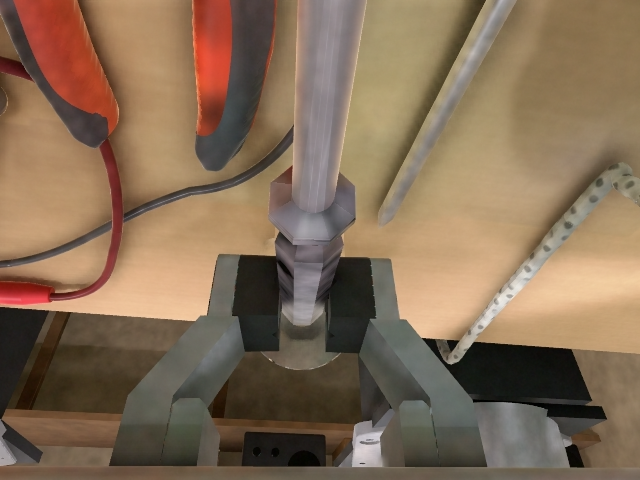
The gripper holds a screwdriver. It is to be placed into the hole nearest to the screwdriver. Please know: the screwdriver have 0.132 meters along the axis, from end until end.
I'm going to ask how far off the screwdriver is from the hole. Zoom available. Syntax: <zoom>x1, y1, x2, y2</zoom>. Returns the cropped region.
<zoom>240, 280, 340, 380</zoom>
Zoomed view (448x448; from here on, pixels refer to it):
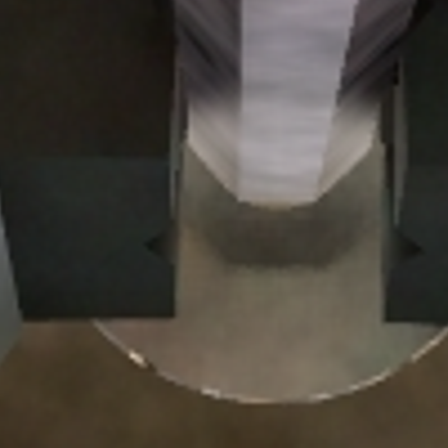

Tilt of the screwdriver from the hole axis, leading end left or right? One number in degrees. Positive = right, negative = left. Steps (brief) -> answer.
Leading end at (277, 134)
20 mm back along its center line: (285, 60)
If it were straight, that would be at (281, 100)
The difference has a component of 3.7 px right
At about 17.87 px/mm, that's 3.7 / 17.87 = 0.2 mm
Its back end leans asin(0.2 / 20) = 1° that way, so its leading end points left
Final answer: -1

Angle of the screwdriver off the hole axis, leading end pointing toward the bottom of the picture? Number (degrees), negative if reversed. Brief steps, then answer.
Leading end at (277, 134)
20 mm back along its center line: (285, 60)
If it were straight, that would be at (281, 100)
The difference has a component of 40.5 px toward the top of the picture
At about 17.88 px/mm, that's 40.5 / 17.88 = 2.3 mm
Its back end leans asin(2.3 / 20) = 7° that way, so its leading end points toward the bottom of the picture
Final answer: 7

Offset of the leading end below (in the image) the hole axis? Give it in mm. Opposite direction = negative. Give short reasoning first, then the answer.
Leading end at (277, 134), hole at (278, 145)
Gap along the axis ≈ 3.3 mm
Pushed straight in, it lands at (277, 139)
Its miss has a component of 5.8 px toward the top of the picture
Scale that way ≈ 14.98 px/mm
Offset = 5.8 / 14.98 = 0.4 mm
Final answer: -0.4

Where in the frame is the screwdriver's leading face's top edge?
(278, 60)

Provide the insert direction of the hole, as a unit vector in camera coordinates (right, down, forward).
[-0.05, 0.25, 0.97]

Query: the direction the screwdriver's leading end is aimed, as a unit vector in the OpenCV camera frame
[-0.06, 0.36, 0.93]

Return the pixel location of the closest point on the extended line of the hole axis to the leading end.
(278, 140)
